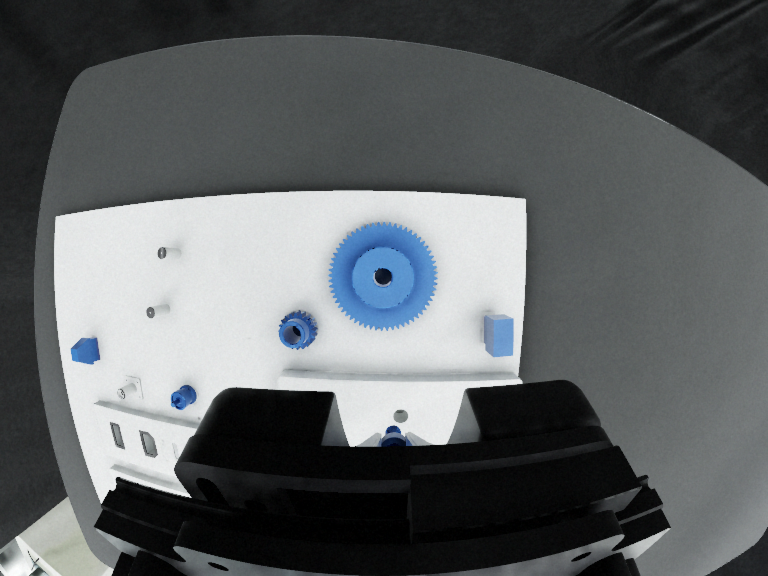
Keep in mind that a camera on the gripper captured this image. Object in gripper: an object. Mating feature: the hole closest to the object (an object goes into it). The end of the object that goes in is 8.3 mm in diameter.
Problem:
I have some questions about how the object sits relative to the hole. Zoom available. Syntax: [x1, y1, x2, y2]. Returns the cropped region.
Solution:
[350, 370, 460, 480]
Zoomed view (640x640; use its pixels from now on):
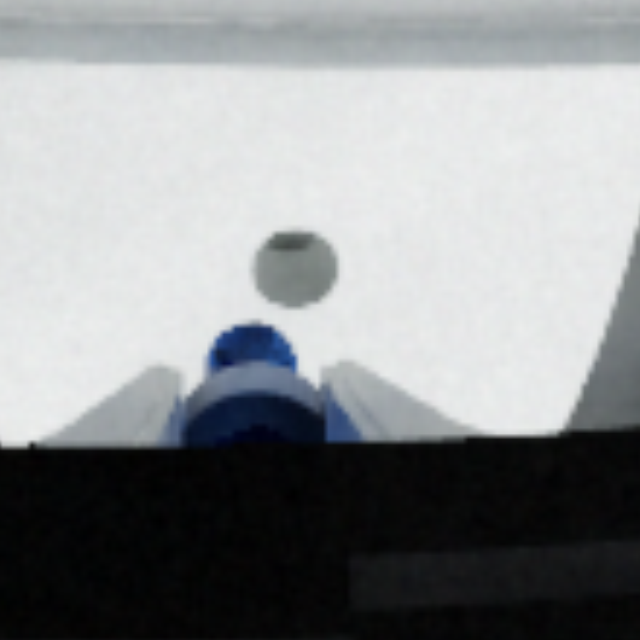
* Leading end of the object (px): (250, 362)
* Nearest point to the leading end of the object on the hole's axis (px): (306, 390)
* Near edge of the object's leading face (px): (247, 319)
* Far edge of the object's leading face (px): (253, 404)
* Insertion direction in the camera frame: [0.01, -0.07, 1.00]
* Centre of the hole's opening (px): (295, 269)
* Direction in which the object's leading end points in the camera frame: [0.01, 0.12, 0.99]
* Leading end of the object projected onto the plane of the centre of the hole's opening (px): (245, 244)
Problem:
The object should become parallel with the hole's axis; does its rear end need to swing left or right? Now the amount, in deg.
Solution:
Left, 0.8°
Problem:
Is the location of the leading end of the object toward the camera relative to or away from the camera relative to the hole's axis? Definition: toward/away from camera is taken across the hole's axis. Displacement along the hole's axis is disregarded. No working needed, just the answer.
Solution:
Toward
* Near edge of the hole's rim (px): (292, 230)
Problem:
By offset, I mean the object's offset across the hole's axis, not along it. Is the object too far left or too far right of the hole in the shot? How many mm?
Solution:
Left, 4.9 mm
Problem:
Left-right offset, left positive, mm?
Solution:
4.9 mm
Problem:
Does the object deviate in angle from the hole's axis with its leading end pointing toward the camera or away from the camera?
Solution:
Away
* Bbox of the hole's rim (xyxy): [251, 230, 338, 307]
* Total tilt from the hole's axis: 10.8°
